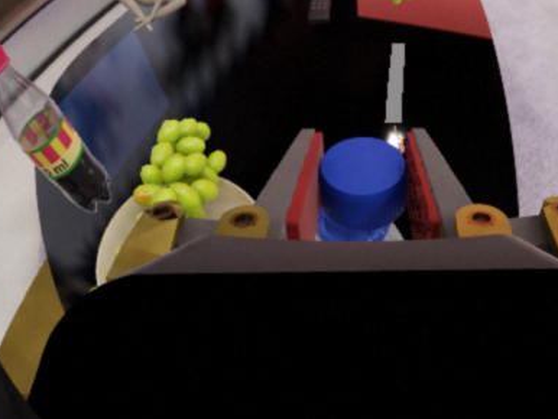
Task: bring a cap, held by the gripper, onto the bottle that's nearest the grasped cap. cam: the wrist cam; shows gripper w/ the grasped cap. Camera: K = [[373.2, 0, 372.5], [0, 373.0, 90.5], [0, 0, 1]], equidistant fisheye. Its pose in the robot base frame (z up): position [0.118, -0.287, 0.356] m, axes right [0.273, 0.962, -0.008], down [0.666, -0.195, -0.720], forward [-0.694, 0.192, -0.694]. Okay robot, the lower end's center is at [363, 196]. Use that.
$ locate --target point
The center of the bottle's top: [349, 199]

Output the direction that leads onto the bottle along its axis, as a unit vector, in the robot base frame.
[0.00, 0.00, -1.00]
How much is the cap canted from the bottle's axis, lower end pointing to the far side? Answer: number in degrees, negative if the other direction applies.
-12
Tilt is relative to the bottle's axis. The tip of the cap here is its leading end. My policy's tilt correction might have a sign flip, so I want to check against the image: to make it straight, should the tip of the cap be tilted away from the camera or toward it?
The tip should be tilted away from the camera.
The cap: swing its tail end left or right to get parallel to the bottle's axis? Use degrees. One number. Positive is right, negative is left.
-1
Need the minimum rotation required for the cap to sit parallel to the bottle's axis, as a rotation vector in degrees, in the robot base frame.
[3, 11, 0]
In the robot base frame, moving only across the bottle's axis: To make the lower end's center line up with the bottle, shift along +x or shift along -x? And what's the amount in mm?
6 mm -x
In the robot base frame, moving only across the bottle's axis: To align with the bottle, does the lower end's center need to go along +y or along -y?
-y
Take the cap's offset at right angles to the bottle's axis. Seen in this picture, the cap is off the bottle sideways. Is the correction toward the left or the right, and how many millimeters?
Toward the left, 5 mm
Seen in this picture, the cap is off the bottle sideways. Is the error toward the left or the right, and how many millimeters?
Toward the right, 5 mm
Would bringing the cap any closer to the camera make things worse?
Yes
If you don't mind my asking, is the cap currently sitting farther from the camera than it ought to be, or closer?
closer
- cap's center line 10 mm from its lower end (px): [363, 176]
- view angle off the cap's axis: 41 degrees
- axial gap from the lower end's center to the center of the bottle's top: 10 mm
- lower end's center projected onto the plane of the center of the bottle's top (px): [364, 209]
